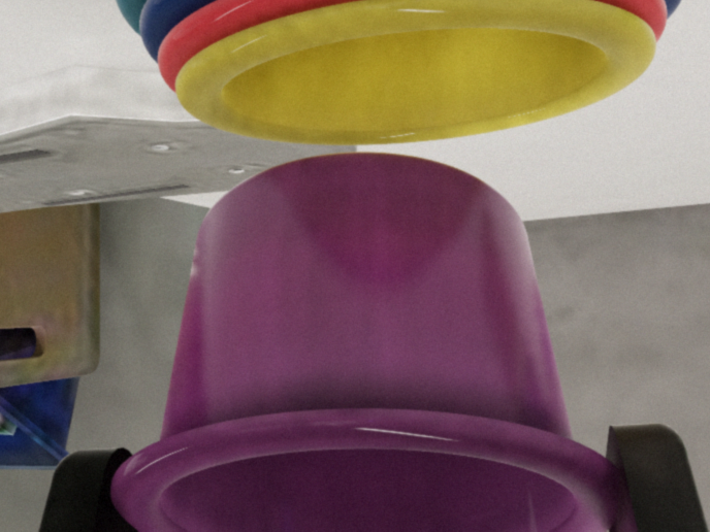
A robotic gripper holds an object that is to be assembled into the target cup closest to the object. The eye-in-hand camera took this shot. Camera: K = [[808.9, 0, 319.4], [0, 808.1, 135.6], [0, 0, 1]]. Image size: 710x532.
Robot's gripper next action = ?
Swing the object's rear end 28° farther from the camera, pivoting on its leading end. Move the object 8.9 mm right and 9.7 mm closer to the camera. Then slide it straight in.

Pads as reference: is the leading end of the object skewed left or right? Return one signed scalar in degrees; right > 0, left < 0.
0
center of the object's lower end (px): [360, 242]
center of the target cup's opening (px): [410, 99]
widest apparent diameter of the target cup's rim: 397 px
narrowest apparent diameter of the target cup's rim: 103 px
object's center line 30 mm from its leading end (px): [364, 445]
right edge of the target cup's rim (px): [607, 82]
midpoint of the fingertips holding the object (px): [360, 431]
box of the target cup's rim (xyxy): [217, 32, 612, 141]
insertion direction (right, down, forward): [-0.06, -0.97, 0.22]
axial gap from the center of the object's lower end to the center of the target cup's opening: 18.8 mm
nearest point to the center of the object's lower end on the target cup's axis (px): [422, 231]
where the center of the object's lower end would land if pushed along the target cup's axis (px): [351, 120]
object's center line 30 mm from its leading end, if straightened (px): [375, 456]
